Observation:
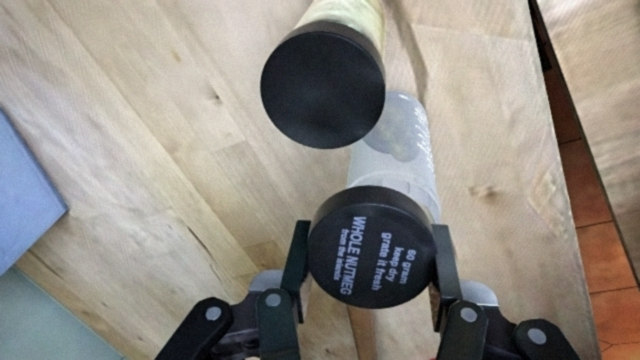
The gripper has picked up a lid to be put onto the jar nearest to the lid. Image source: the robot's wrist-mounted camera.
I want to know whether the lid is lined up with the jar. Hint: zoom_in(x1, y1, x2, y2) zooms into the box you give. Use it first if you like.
zoom_in(220, 90, 480, 350)
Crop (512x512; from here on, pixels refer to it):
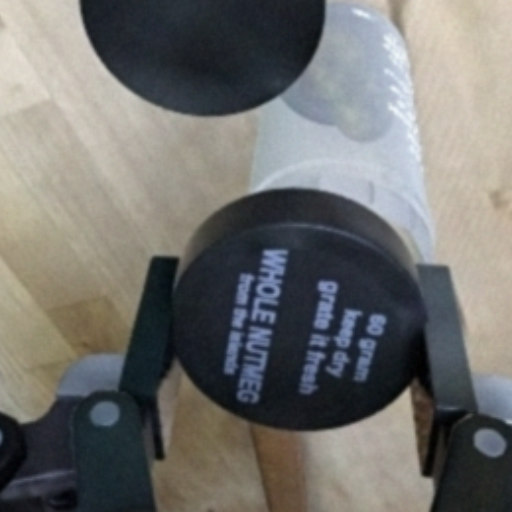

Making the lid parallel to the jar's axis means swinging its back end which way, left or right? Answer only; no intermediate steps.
Left

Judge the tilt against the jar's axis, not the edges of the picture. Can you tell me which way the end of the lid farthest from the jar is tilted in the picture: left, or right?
Right

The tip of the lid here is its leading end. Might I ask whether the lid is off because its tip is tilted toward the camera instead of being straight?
No

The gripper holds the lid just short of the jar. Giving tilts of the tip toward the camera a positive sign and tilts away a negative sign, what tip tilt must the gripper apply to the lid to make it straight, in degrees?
+9°

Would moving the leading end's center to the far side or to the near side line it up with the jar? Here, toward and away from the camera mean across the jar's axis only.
Far side

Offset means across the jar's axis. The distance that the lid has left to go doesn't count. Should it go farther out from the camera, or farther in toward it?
Farther out from the camera, 10 mm.

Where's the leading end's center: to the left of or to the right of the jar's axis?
Left

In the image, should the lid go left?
No
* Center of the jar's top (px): [333, 272]
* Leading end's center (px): [295, 294]
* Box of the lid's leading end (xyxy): [176, 187, 420, 388]
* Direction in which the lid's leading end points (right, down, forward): [0.11, -0.45, 0.89]
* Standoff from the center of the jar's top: 19 mm
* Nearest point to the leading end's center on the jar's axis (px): [331, 332]
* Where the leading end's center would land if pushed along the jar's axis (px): [300, 236]
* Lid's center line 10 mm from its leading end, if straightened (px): [292, 330]
